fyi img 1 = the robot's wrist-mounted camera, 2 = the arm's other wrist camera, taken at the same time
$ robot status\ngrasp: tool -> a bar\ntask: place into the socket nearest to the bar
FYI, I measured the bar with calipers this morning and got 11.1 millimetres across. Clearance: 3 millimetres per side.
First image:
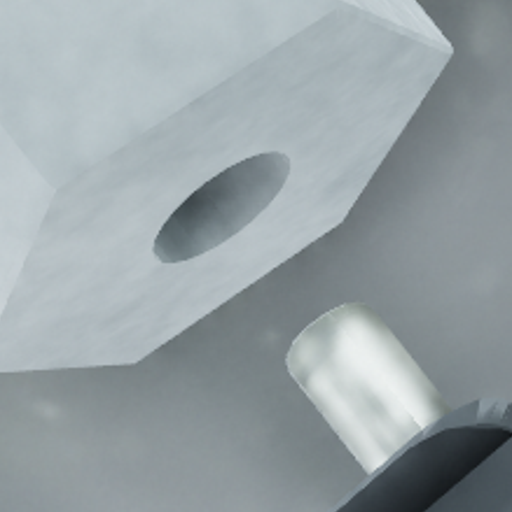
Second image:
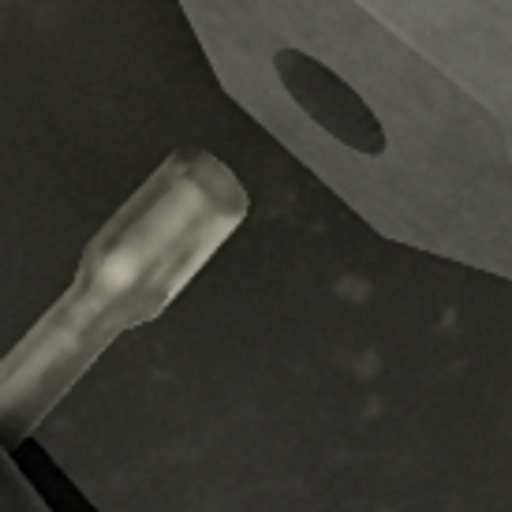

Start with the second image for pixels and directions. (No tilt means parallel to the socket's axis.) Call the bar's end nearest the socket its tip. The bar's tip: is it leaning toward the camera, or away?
away
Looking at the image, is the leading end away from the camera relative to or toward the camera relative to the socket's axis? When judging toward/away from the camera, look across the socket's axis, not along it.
Away
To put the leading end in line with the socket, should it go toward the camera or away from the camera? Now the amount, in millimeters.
Toward, 4 mm
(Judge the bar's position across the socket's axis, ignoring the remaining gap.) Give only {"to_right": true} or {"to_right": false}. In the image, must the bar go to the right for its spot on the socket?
{"to_right": true}
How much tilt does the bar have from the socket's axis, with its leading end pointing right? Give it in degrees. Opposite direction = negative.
-2
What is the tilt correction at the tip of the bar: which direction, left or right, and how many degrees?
Right, 2°
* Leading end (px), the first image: (323, 330)
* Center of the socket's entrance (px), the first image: (222, 208)
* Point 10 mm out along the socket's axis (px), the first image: (283, 284)
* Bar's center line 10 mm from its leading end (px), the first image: (381, 404)
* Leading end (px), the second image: (217, 173)
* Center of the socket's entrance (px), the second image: (327, 101)
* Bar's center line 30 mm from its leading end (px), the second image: (40, 369)
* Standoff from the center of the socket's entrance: 15 mm
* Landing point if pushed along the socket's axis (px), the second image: (300, 90)
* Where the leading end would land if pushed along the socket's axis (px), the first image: (235, 220)
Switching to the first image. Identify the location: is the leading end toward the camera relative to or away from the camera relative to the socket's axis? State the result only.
Away
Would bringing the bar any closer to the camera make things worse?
No
